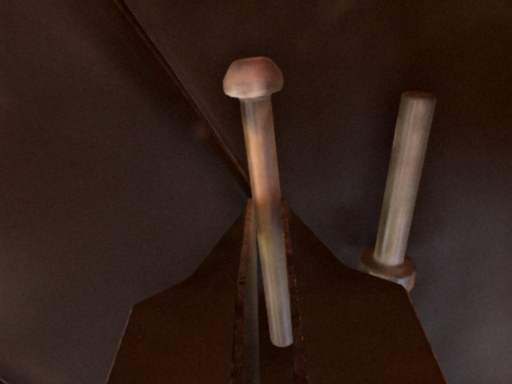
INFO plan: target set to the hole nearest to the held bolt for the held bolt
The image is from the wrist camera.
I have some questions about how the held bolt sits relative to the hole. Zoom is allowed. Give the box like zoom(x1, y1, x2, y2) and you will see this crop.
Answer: zoom(150, 154, 380, 384)
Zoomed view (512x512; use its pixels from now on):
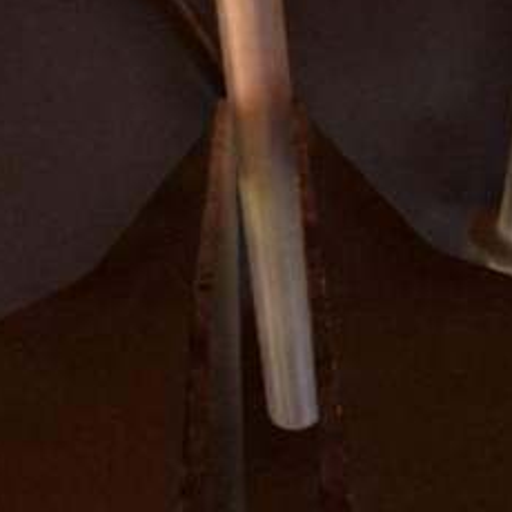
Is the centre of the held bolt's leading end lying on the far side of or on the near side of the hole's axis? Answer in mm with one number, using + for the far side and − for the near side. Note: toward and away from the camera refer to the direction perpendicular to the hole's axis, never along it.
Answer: 1.2
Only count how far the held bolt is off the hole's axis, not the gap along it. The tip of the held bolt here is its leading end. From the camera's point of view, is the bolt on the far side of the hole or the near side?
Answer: The far side
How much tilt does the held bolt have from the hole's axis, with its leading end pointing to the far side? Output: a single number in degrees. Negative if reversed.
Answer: -6
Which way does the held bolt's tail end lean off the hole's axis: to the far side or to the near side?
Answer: far side
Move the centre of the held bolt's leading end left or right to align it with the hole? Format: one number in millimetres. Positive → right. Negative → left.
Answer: 5.2
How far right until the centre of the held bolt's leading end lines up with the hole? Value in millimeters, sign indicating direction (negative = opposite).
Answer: 5.2
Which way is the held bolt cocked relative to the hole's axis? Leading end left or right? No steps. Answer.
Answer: right
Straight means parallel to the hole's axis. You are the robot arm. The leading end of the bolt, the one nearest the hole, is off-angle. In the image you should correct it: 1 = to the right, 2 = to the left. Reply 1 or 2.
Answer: 2
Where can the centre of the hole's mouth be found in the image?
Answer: (347, 488)
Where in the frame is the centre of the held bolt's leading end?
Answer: (296, 412)
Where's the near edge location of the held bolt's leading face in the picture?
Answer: (293, 432)
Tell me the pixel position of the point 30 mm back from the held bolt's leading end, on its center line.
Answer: (261, 107)
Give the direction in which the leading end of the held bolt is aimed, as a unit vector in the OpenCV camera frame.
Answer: [0.12, 0.92, 0.37]
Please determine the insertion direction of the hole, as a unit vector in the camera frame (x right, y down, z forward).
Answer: [-0.02, 0.87, 0.48]
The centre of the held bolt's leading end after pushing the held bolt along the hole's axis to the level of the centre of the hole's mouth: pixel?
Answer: (292, 470)
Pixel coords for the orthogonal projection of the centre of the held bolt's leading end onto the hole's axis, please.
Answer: (354, 430)
